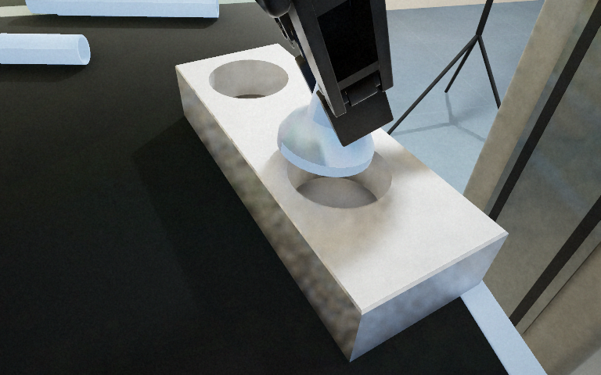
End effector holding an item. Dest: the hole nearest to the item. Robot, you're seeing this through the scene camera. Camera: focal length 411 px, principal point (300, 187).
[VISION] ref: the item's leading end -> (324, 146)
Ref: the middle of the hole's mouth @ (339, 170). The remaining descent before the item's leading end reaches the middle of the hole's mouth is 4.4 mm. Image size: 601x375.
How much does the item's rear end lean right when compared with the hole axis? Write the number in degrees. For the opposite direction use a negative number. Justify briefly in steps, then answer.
Bottom at (324, 146)
10 mm back along its center line: (330, 122)
If it were straight, that would be at (326, 123)
The difference has a component of 3.9 px right
At about 2.88 px/mm, that's 3.9 / 2.88 = 1.4 mm
Its rear end leans asin(1.4 / 10) = 8° that way, so its bottom points left
Final answer: +8
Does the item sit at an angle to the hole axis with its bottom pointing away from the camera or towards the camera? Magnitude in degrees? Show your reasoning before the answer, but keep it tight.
Bottom at (324, 146)
10 mm back along its center line: (330, 122)
If it were straight, that would be at (326, 123)
The difference has a component of 1.1 px away from the camera
At about 1.63 px/mm, that's 1.1 / 1.63 = 0.7 mm
Its rear end leans asin(0.7 / 10) = 4° that way, so its bottom points towards the camera
Final answer: towards, 4 degrees
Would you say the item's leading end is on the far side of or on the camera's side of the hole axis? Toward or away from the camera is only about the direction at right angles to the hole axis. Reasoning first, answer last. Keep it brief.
Bottom at (324, 146), hole at (339, 170)
Gap along the axis ≈ 4.4 mm
Pushed straight in, it lands at (323, 155)
Its miss has a component of 13.5 px away from the camera
Scale that way ≈ 1.75 px/mm
Offset = 13.5 / 1.75 = 7.7 mm
Final answer: far side
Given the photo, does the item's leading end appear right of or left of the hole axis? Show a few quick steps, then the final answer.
Bottom at (324, 146), hole at (339, 170)
Gap along the axis ≈ 4.4 mm
Pushed straight in, it lands at (323, 155)
Its miss has a component of 17.1 px left
Scale that way ≈ 2.76 px/mm
Offset = 17.1 / 2.76 = 6.2 mm
Final answer: left
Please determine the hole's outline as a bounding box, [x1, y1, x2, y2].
[287, 139, 391, 208]
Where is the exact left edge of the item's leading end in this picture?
(277, 135)
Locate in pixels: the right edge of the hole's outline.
(392, 176)
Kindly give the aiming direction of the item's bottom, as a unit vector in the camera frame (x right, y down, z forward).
[-0.17, 0.75, 0.64]
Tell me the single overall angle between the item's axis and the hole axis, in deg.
9 degrees
